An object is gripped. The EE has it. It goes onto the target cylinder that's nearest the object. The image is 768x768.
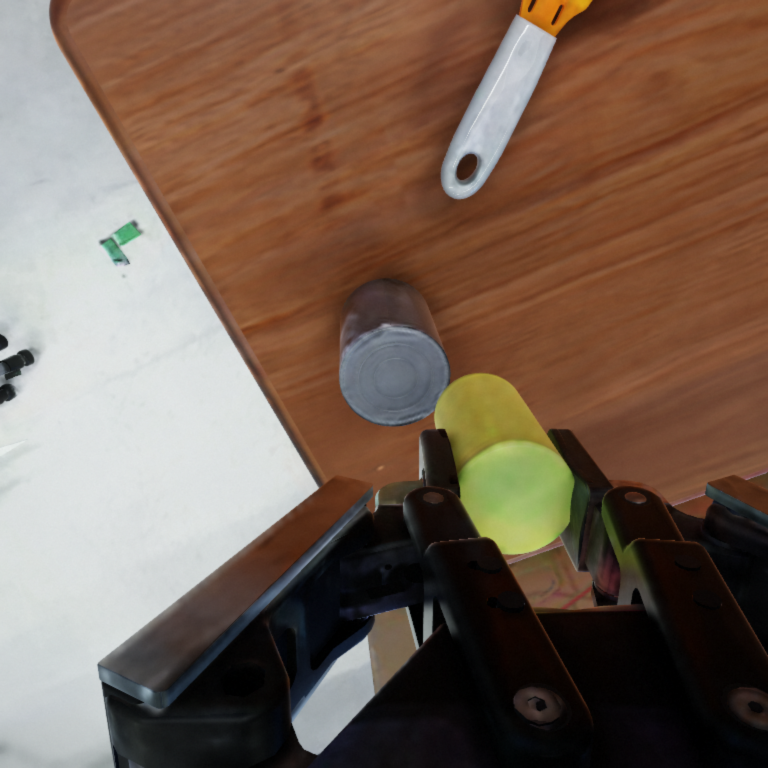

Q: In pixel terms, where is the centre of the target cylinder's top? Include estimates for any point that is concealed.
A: (395, 378)
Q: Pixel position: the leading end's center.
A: (478, 414)
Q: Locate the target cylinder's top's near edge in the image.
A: (379, 328)
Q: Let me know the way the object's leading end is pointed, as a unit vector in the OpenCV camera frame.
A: [0.01, -0.29, 0.96]
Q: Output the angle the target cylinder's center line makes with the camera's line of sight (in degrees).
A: 26 degrees
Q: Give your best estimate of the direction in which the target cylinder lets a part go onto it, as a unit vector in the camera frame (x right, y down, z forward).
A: [-0.06, -0.45, 0.89]
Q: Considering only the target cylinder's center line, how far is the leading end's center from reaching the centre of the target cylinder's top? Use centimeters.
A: 3.57 cm
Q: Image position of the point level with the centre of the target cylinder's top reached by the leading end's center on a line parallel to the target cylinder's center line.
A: (460, 369)
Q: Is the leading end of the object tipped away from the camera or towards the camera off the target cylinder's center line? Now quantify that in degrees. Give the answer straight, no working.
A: Away, 10 degrees
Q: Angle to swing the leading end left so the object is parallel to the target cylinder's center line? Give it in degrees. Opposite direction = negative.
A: 1
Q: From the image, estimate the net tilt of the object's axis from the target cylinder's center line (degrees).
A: 10 degrees
